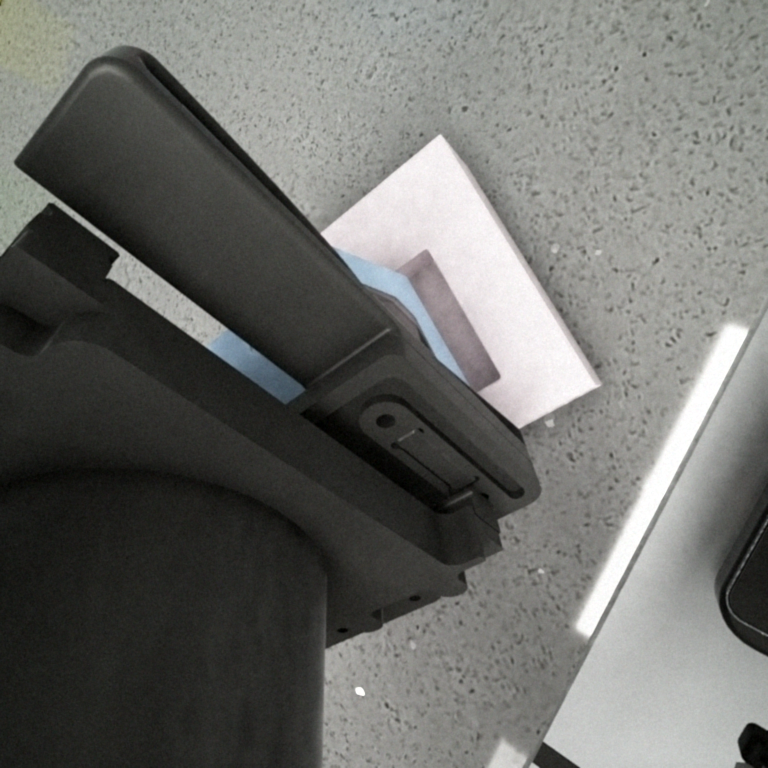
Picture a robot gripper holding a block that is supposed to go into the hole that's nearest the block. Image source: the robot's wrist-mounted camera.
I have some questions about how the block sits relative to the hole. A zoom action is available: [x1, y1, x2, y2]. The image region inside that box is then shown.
[130, 150, 520, 540]
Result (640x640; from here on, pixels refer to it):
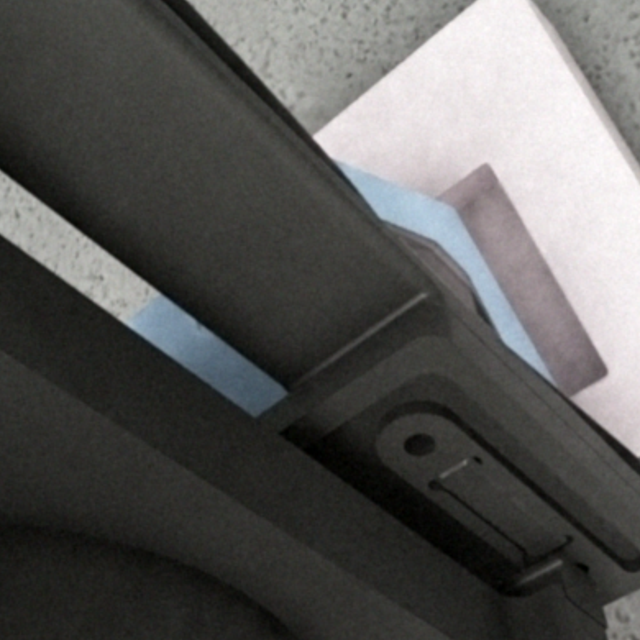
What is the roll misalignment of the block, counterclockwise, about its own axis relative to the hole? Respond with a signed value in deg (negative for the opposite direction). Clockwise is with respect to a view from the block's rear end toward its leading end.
0.7
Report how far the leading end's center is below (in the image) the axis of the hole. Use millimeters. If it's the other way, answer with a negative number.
10.3
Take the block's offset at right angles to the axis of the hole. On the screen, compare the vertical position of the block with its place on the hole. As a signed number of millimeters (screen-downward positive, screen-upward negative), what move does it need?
-10.3 mm
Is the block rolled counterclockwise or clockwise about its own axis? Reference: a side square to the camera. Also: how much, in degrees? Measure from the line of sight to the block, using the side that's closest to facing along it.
30.1 degrees counterclockwise
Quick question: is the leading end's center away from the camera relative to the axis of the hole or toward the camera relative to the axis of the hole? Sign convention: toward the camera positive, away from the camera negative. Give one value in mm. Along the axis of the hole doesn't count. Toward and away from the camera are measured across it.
-5.9
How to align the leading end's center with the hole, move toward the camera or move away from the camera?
Toward
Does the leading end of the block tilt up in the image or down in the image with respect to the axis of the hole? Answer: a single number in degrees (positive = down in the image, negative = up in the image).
-0.6
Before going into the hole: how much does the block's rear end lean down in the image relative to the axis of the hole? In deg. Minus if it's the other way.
0.6
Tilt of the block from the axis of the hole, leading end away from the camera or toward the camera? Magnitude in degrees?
0.0 degrees
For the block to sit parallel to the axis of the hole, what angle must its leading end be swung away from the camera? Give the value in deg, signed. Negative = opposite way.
0.0
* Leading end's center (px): (417, 370)
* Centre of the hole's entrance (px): (448, 328)
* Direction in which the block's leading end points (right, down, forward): [0.44, -0.02, 0.90]
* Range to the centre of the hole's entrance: 20.7 cm
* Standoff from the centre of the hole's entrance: 3.1 mm
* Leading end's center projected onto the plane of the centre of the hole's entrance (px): (423, 370)
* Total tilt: 0.6 degrees
